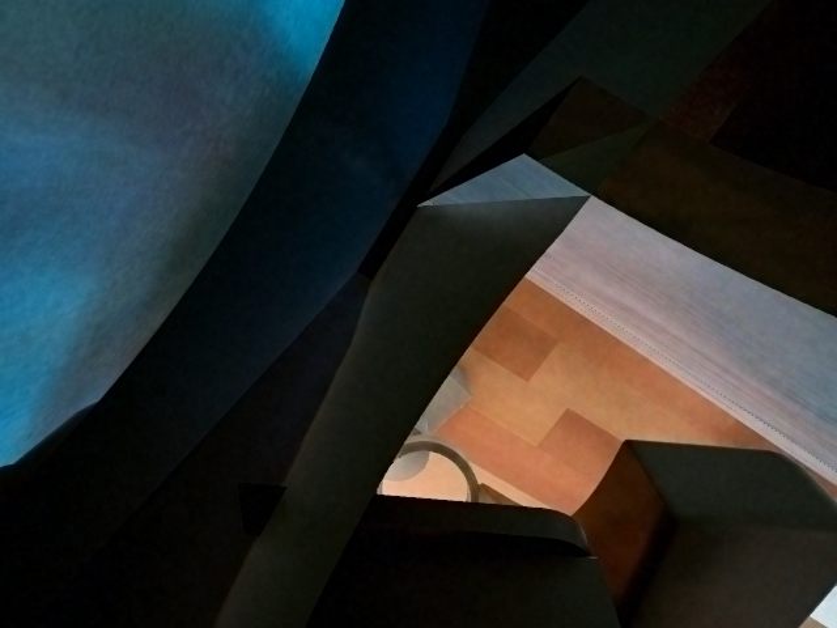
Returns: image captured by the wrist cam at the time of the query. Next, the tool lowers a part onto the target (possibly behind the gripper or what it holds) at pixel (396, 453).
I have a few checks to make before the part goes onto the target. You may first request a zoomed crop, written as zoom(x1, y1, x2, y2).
zoom(340, 380, 540, 580)
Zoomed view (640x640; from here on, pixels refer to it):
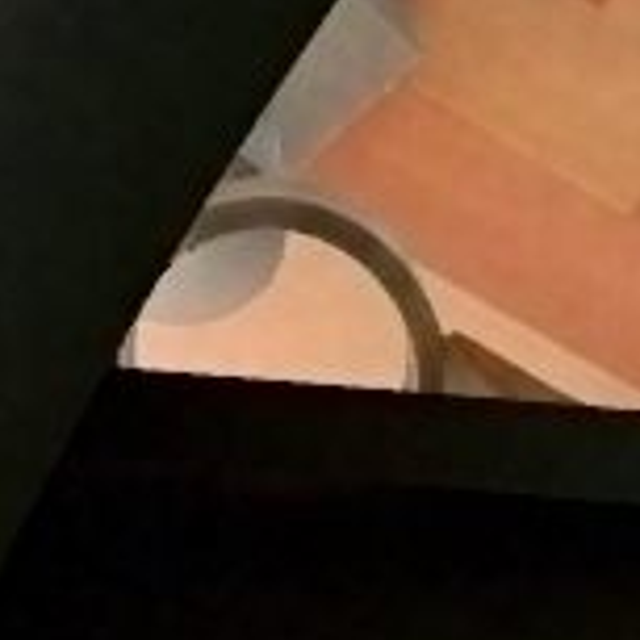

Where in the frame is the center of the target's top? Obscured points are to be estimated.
(181, 235)

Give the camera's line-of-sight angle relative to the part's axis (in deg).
15°

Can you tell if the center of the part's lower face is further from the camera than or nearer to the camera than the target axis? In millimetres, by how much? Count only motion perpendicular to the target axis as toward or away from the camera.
Further, 2.8 mm

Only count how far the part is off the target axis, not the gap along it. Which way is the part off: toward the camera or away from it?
Away from the camera, 2.8 mm.

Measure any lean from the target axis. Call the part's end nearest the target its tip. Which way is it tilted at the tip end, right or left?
right

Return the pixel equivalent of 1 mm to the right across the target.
7.4

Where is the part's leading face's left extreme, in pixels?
(106, 346)

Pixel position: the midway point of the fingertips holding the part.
(263, 348)

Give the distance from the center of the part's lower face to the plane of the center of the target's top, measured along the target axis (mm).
19.4 mm

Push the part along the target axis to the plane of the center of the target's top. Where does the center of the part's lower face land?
(264, 252)

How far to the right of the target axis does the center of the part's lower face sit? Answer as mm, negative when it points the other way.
11.3

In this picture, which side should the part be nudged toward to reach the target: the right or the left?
It should be nudged toward the left.

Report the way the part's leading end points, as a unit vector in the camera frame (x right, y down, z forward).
[0.03, 0.14, 0.99]

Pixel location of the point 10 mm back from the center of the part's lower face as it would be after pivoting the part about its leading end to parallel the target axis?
(274, 404)

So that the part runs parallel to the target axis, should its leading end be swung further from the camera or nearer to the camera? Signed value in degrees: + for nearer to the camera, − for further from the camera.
22

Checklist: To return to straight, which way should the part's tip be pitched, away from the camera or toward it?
The tip should be pitched 22° toward the camera.

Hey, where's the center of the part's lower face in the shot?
(270, 346)
